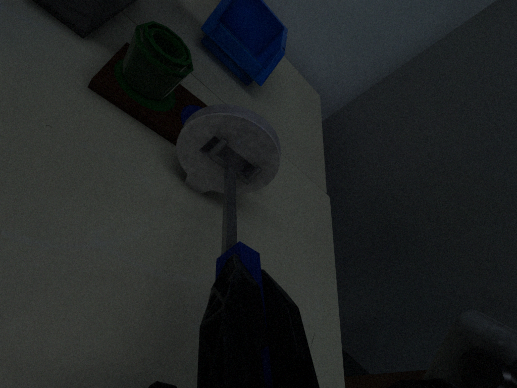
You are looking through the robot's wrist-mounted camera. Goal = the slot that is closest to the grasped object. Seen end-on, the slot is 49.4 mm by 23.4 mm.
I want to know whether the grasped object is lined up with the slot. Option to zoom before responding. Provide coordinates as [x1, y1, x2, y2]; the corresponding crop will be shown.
[120, 80, 350, 310]
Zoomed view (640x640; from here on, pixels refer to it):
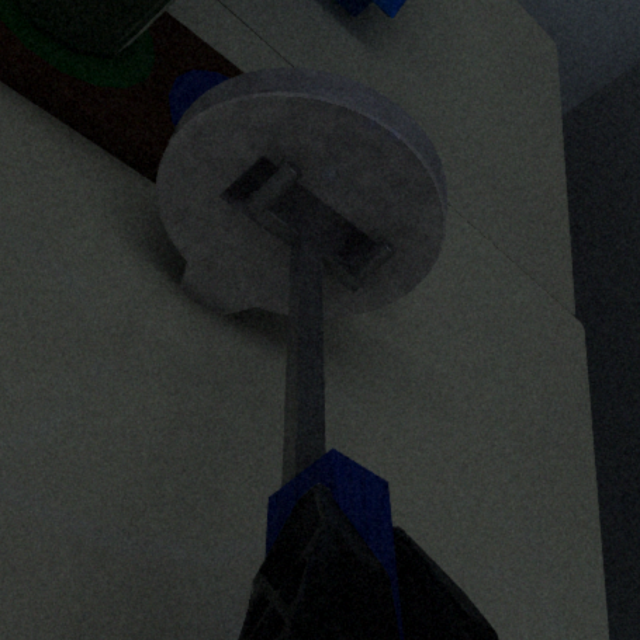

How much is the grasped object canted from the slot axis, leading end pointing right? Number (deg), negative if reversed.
-6.3

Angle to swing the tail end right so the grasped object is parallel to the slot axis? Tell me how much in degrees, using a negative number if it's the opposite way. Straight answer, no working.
-6.3

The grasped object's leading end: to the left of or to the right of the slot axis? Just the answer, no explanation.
Right

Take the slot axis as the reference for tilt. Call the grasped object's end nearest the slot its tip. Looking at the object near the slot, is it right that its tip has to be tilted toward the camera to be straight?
Yes

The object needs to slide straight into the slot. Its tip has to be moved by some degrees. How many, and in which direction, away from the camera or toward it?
11.4 degrees, toward the camera.

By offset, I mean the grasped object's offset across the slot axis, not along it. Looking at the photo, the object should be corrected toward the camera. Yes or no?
No

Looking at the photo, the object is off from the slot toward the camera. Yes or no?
Yes

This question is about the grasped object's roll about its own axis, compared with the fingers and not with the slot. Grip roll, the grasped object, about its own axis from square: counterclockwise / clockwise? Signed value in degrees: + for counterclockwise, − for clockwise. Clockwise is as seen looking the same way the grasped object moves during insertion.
-0.1

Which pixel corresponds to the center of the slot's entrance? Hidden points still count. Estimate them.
[300, 221]

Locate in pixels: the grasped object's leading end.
[322, 223]

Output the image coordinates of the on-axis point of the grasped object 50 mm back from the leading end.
[324, 321]

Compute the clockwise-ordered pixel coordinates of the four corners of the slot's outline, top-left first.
[218, 196], [262, 155], [380, 245], [334, 279]

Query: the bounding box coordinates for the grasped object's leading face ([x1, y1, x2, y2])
[244, 156, 396, 283]

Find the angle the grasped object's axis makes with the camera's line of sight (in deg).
30.8°

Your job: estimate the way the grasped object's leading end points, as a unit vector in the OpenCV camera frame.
[-0.07, -0.61, 0.79]

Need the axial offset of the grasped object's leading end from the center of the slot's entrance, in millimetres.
7.2 mm

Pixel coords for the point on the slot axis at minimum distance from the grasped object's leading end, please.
[297, 236]

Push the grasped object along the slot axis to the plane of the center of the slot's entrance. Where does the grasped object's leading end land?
[325, 209]

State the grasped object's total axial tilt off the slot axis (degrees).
13.0°
